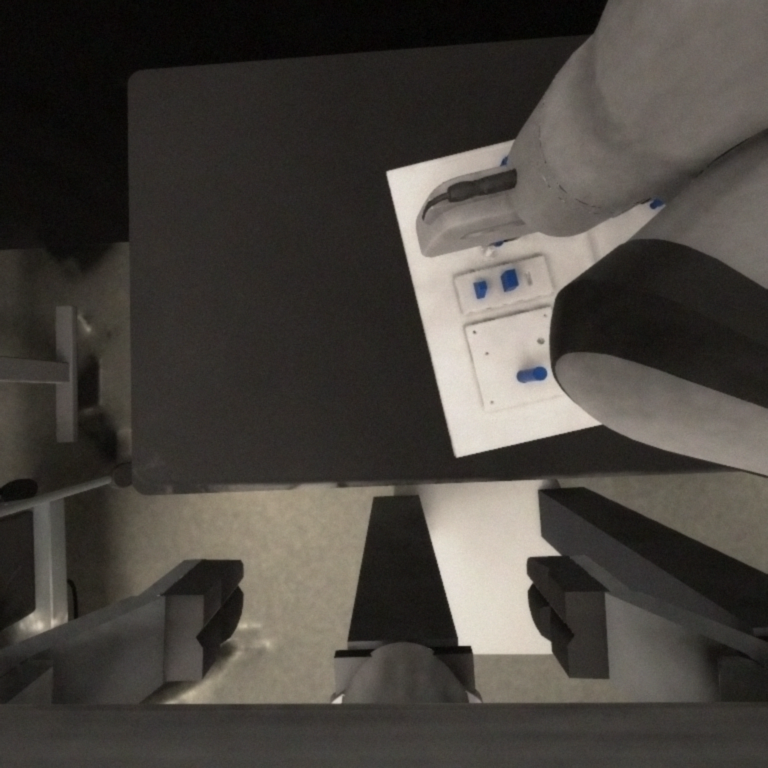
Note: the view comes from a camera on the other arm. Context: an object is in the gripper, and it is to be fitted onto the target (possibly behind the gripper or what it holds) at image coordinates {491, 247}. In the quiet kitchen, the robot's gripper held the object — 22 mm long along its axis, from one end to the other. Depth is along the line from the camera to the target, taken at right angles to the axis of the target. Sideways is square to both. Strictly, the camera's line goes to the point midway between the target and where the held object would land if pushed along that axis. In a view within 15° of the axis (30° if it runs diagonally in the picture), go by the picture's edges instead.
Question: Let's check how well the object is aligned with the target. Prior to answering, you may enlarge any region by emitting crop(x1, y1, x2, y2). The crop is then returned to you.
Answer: crop(430, 190, 530, 290)
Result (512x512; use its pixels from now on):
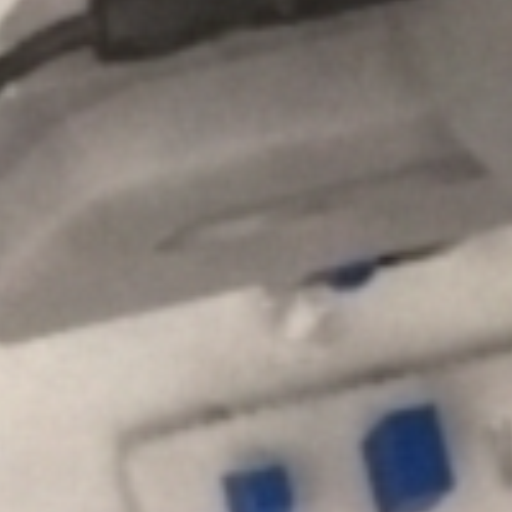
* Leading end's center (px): (344, 265)
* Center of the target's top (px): (317, 295)
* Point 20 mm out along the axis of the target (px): (348, 249)
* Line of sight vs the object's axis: 40 deg
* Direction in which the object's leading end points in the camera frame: [0.06, 0.19, 0.98]
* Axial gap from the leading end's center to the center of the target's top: 21.7 mm
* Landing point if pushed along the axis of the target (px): (310, 313)

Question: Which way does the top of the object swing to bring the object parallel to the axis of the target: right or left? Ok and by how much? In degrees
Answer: Can't tell exactly from this view: somewhere between 19 deg left and 15 deg right. I'd look again from closer, or from another side.

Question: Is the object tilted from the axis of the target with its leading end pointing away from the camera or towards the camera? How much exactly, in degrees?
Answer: Unclear from this view: somewhere between 33 deg towards and 1 deg away. I'd look again from closer, or from another side.

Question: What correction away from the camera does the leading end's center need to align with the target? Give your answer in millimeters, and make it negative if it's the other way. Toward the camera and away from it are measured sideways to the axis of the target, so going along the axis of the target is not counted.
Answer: 4.7

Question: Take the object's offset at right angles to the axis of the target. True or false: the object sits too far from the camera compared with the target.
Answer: False
